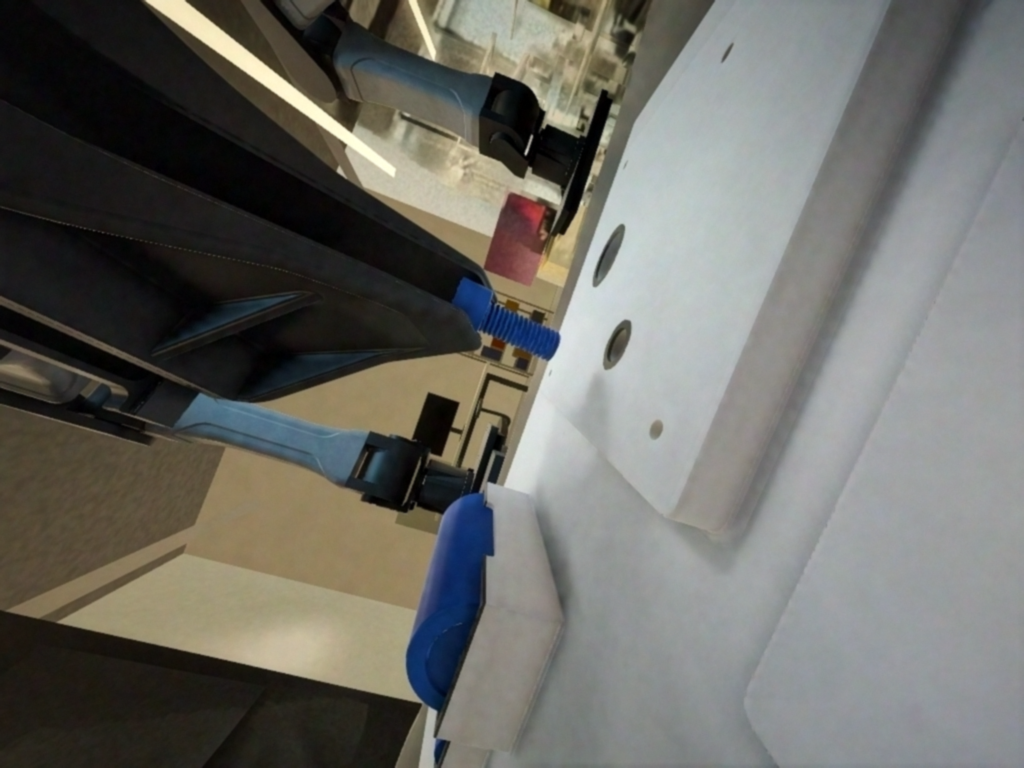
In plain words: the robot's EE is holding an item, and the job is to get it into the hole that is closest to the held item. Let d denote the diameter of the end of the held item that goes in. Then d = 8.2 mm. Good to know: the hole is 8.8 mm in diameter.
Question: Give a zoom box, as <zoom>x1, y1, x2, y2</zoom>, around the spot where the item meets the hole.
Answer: <zoom>410, 180, 650, 420</zoom>
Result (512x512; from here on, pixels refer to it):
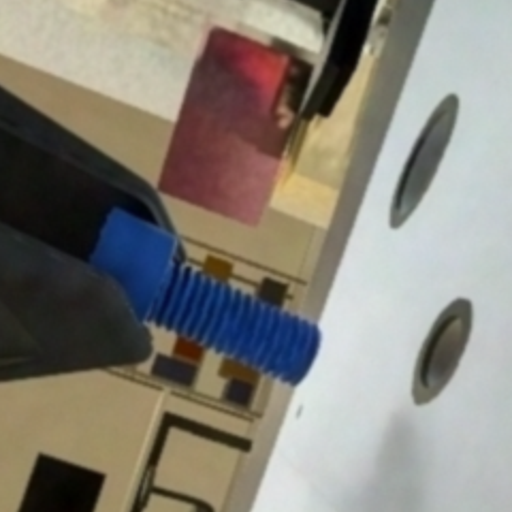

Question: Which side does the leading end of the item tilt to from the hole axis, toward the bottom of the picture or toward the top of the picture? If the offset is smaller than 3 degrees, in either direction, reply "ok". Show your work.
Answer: Leading end at (306, 357)
20 mm back along its center line: (157, 289)
If it were straight, that would be at (152, 302)
The difference has a component of 14.3 px toward the top of the picture
At about 8.51 px/mm, that's 14.3 / 8.51 = 1.7 mm
Its back end leans asin(1.7 / 20) = 5° that way, so its leading end points toward the bottom of the picture
Final answer: Down

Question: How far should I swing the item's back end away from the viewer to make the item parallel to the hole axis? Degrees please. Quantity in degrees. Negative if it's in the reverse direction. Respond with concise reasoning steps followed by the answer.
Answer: If it were straight, the item would be seen about 79° from end-on
It's seen about 73° from end-on
Its back end leans 79 - 73 = 6° toward the viewer, so its leading end points away from the viewer
Final answer: 6

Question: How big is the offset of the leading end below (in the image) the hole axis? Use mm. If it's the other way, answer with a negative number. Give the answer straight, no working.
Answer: 5.9

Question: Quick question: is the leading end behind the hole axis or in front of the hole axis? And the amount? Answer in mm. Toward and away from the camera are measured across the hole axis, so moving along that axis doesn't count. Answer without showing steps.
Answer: Behind, 6.7 mm

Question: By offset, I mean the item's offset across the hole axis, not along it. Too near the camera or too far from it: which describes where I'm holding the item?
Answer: Too far from it.

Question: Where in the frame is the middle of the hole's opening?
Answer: (440, 351)

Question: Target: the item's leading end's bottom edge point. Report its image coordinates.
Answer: (292, 387)

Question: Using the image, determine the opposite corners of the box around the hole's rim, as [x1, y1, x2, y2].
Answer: [420, 314, 461, 387]

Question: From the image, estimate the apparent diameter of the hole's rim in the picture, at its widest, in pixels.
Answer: 79 px

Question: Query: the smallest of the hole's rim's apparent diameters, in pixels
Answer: 28 px

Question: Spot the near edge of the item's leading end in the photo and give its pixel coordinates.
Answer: (315, 362)

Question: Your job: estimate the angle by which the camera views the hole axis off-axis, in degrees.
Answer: 69 degrees

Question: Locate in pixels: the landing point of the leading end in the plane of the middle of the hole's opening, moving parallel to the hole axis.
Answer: (402, 391)

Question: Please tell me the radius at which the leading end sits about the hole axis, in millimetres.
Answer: 8.9 mm
